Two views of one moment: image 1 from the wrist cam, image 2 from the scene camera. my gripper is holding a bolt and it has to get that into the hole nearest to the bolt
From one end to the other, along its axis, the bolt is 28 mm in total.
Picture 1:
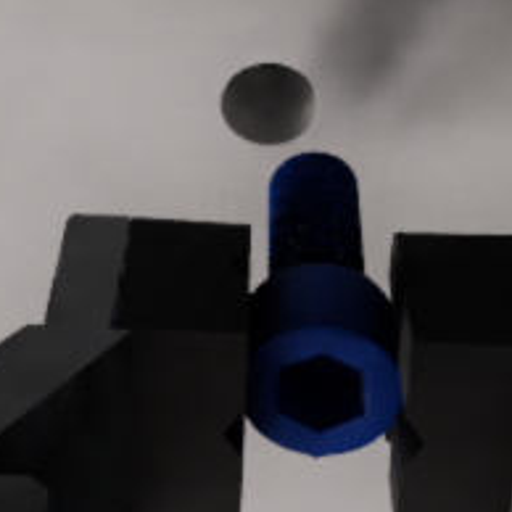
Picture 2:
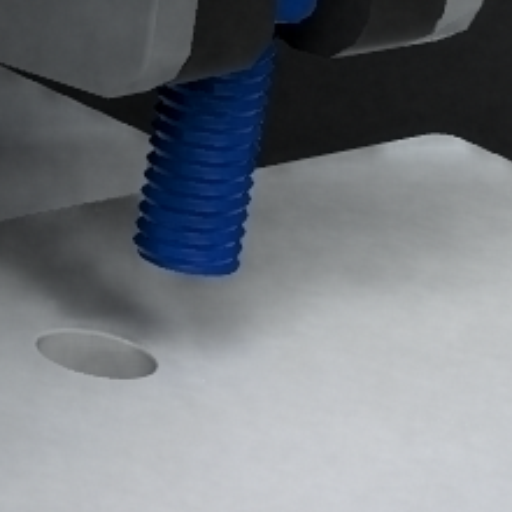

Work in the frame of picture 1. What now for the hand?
Swing the bolt's rear end 2.6° further from the camera, pivoting on its leading end. Move the bolt 4.0 mm to the left and 3.4 mm nearer to the camera. Then push it straight in.
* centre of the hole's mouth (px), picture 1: (269, 104)
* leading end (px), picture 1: (313, 186)
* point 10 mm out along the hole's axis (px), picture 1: (268, 165)
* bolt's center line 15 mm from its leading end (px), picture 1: (316, 286)
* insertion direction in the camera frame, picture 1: [0.07, -0.46, 0.89]
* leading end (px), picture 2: (185, 257)
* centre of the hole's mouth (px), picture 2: (97, 352)
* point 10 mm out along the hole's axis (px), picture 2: (122, 229)
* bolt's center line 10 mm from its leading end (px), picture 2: (206, 130)
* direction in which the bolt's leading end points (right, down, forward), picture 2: [-0.20, 0.91, 0.36]
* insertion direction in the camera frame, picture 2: [-0.24, 0.89, 0.38]
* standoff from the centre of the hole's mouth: 8.4 mm
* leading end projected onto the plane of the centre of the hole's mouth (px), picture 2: (164, 359)
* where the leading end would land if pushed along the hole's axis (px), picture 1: (311, 134)
